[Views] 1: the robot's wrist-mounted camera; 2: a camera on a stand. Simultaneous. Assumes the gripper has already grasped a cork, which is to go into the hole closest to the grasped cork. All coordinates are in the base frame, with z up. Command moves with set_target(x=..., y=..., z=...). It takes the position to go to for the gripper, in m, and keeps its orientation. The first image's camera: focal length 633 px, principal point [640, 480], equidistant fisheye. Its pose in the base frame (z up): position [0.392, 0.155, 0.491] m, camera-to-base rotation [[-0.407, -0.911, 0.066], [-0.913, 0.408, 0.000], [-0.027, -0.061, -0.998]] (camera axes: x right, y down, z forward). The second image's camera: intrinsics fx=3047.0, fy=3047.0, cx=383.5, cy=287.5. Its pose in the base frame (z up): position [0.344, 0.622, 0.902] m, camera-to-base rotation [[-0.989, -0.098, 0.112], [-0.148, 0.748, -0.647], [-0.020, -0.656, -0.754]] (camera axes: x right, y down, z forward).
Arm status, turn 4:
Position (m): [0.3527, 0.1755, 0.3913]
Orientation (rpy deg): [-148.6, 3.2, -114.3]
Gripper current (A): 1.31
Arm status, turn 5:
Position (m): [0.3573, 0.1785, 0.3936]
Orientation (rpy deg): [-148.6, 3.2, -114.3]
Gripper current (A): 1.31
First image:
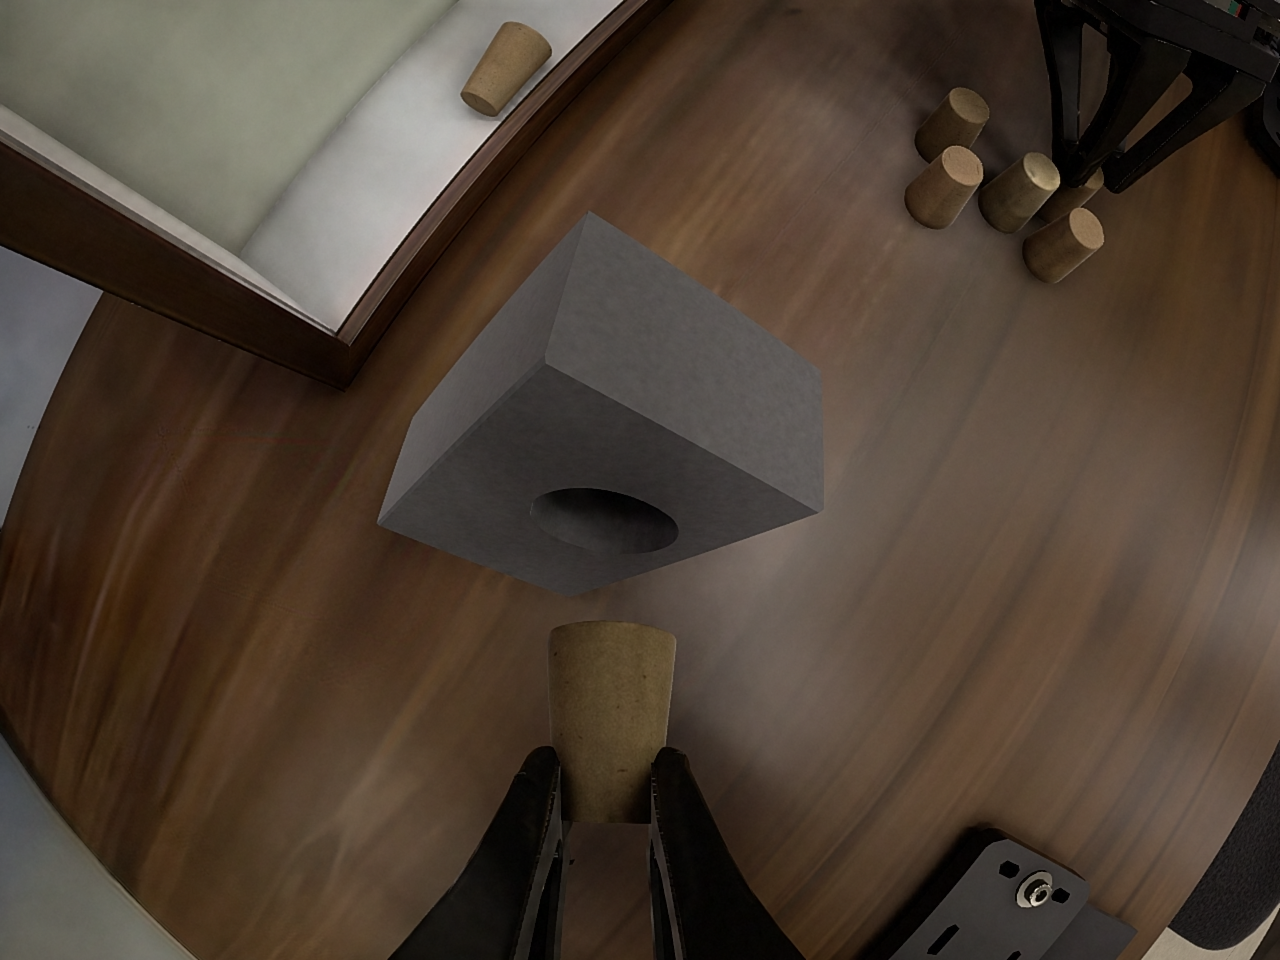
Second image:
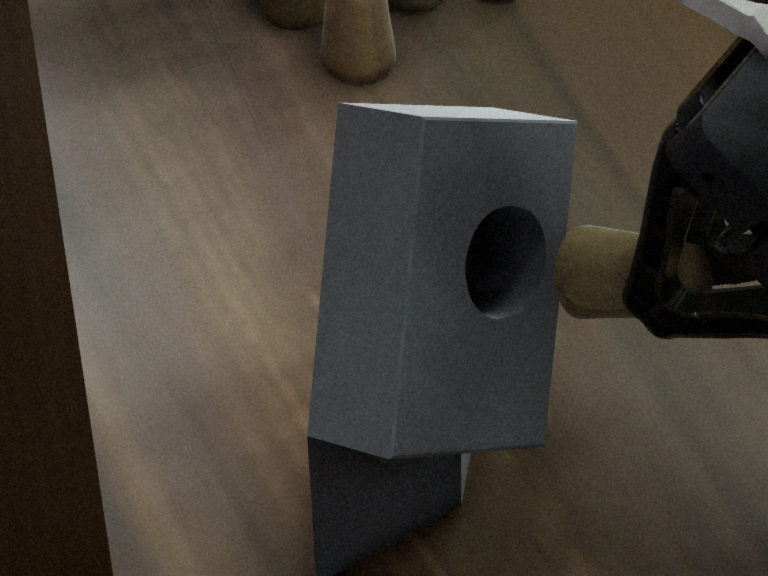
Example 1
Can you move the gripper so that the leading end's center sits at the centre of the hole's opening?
set_target(x=0.3754, y=0.1724, z=0.3874)

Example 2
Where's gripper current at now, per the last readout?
1.31 A
